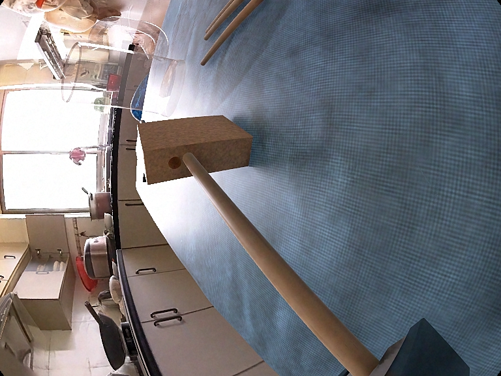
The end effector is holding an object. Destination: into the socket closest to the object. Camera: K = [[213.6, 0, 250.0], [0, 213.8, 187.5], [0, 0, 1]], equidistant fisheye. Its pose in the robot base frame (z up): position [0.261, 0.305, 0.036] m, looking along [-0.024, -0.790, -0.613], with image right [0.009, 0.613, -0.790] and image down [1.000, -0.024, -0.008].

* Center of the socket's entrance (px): [174, 162]
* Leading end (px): [187, 157]
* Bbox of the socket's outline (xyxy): [168, 156, 181, 168]
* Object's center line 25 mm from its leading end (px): [210, 187]
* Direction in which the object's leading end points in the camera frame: [-0.55, -0.55, 0.63]
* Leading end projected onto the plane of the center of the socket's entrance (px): [183, 151]
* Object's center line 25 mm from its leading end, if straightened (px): [207, 187]
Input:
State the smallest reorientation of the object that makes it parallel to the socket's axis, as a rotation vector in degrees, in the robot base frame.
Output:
[3, -2, 0]
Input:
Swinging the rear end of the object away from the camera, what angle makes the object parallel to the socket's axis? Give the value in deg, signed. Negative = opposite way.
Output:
-2
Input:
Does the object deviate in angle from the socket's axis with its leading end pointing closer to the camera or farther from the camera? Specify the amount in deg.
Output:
2° closer
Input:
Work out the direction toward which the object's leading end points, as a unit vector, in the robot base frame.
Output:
[-0.57, -0.82, 0.06]
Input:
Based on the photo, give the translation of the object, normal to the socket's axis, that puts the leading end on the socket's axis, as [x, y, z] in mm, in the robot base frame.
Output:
[5.4, -3.8, 3.0]
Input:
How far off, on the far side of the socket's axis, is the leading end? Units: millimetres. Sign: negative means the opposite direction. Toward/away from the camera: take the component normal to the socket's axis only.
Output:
-3.3
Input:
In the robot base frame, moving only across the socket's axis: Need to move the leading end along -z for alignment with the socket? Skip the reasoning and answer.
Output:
No
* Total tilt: 3°
